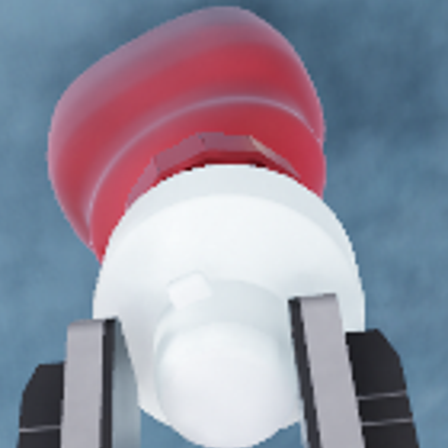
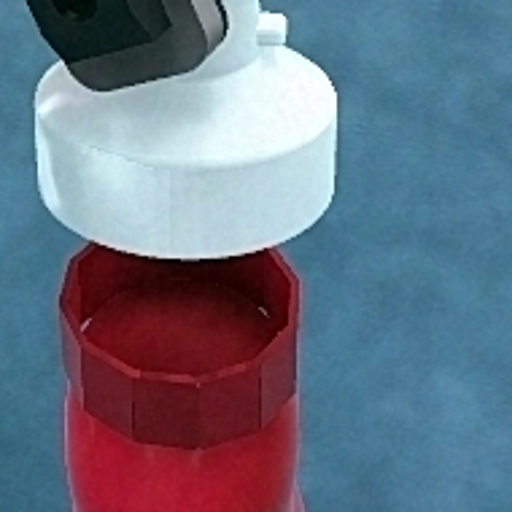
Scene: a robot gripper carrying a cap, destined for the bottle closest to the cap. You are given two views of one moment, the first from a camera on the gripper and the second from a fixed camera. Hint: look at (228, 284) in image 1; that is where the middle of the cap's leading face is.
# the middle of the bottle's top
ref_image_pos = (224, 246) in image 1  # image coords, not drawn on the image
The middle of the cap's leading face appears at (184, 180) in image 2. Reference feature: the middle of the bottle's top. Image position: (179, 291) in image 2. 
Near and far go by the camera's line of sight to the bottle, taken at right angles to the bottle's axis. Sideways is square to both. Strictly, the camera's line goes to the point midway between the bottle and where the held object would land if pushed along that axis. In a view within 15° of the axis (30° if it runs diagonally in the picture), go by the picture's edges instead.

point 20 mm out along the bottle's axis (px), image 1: (239, 286)
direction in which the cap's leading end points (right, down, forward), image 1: [0.09, -0.46, 0.88]
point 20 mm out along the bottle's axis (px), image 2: (175, 185)
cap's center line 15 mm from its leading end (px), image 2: (183, 86)
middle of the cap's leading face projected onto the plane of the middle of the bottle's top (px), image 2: (187, 284)
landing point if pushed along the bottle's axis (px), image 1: (213, 245)
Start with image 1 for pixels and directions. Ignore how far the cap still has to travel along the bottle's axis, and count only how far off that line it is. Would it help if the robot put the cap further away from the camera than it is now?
Yes
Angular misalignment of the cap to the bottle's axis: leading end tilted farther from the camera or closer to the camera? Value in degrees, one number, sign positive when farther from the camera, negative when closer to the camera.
-1
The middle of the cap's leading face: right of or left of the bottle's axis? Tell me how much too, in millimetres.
left, 1.7 mm
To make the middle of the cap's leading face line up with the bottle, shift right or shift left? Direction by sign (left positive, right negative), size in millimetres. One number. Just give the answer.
-1.7
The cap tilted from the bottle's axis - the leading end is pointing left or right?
right
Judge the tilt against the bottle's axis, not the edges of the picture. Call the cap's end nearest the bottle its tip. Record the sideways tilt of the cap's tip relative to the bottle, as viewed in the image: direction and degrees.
Right, 9°
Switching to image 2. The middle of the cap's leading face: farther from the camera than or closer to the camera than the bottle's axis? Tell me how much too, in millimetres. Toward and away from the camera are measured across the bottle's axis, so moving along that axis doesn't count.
farther, 1.4 mm
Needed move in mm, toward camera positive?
1.4 mm
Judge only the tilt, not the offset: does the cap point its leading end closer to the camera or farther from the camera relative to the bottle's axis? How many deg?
closer, 9 deg
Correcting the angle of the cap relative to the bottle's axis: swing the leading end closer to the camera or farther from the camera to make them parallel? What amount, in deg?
farther, 9 deg
